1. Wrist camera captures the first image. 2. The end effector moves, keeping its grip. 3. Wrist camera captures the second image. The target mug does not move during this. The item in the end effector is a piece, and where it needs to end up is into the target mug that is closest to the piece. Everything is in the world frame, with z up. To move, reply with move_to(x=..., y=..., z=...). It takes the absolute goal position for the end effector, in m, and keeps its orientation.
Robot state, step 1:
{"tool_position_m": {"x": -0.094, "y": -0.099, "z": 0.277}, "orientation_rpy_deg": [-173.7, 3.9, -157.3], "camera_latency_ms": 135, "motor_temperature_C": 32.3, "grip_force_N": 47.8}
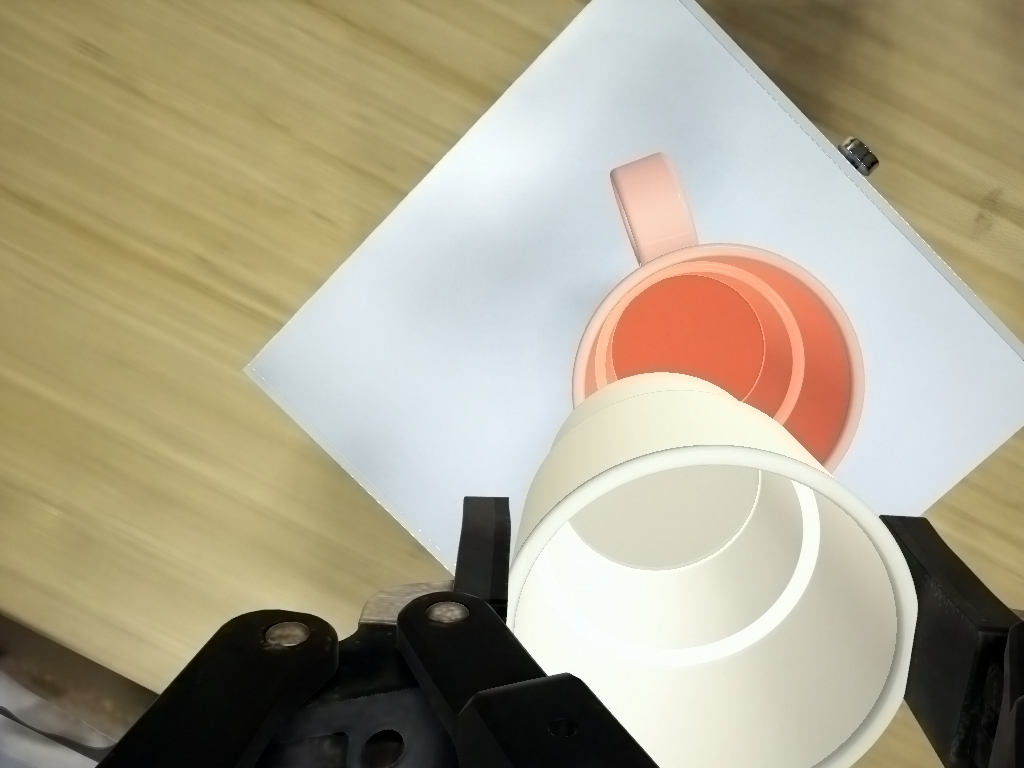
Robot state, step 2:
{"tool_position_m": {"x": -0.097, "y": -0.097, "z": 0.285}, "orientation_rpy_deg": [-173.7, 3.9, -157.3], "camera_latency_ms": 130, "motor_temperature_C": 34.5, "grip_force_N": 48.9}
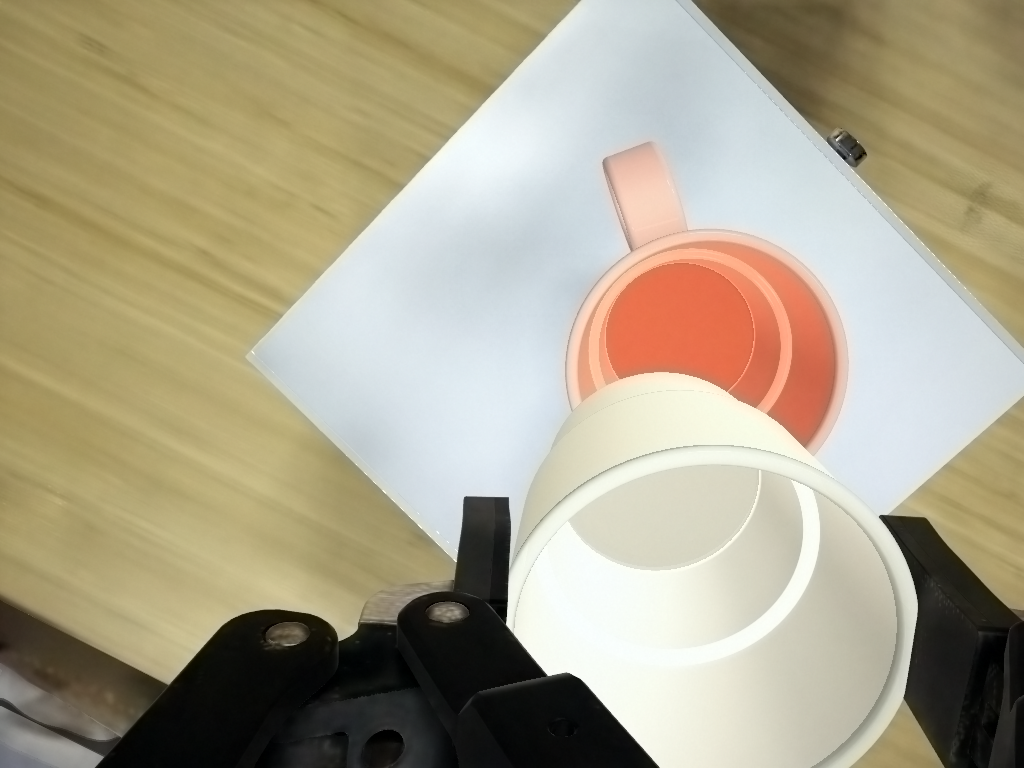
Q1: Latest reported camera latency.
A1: 130 ms
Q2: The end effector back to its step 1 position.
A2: move_to(x=-0.094, y=-0.099, z=0.277)
